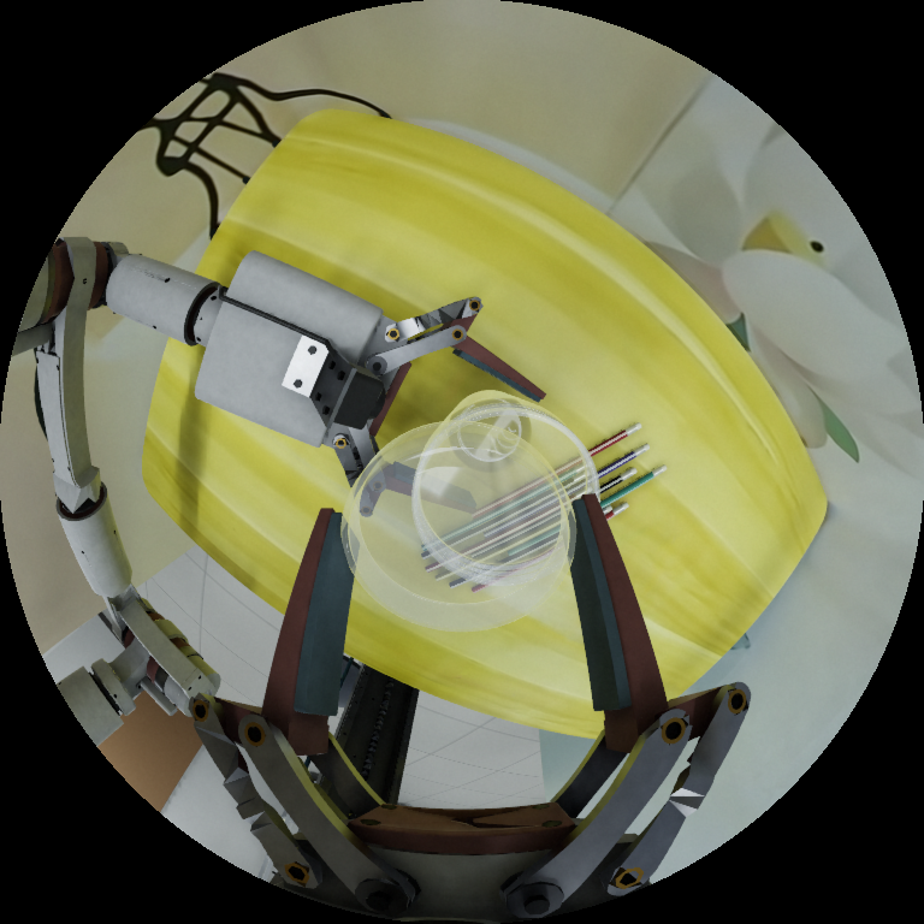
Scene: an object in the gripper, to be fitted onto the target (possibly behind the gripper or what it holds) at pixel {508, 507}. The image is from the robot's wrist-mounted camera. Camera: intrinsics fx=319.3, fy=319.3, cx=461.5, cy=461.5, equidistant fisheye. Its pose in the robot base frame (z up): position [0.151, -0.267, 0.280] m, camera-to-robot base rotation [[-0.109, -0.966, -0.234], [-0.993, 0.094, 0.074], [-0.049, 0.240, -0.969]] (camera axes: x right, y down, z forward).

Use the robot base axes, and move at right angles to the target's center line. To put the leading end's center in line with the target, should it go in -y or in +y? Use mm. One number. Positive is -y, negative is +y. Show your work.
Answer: Move right ≈ 16.5 mm, along [-0.05, -1.00, 0.00]
Move away from the camera ≈ -4.6 mm, along [-1.00, 0.05, 0.00]
y: 16.5 × -1.0 + -4.6 × 0.05 = -16.7 mm
Answer: 16.7
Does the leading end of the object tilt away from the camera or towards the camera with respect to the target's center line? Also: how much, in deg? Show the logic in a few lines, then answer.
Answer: If it were straight, the object would be seen about 26° from end-on
It's seen about 31° from end-on
Its tail end leans 31 - 26 = 5° away from the camera, so its leading end points towards the camera
Answer: 5 deg towards
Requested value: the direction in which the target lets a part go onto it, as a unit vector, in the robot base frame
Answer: [0.00, 0.00, -1.00]
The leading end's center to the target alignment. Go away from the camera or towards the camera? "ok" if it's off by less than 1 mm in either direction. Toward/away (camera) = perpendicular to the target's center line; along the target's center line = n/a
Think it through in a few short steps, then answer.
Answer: Leading end at [459, 528], target at [508, 507]
Gap along the axis ≈ 5.2 mm
Pushed straight on, it lands at [460, 522]
Its miss has a component of 12.3 px away from the camera
Scale that way ≈ 2.69 px/mm
Offset = 12.3 / 2.69 = 4.6 mm
Answer: Towards
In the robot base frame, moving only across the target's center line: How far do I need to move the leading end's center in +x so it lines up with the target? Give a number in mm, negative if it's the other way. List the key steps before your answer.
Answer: Move right ≈ 16.5 mm, along [-0.05, -1.00, 0.00]
Move away from the camera ≈ -4.6 mm, along [-1.00, 0.05, 0.00]
x: 16.5 × -0.05 + -4.6 × -1.0 = 3.8 mm
Answer: 3.8
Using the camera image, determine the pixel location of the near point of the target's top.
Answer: [505, 408]
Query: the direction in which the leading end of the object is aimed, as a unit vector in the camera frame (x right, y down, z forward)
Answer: [0.03, -0.32, 0.95]
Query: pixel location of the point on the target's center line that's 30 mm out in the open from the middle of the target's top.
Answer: [518, 552]
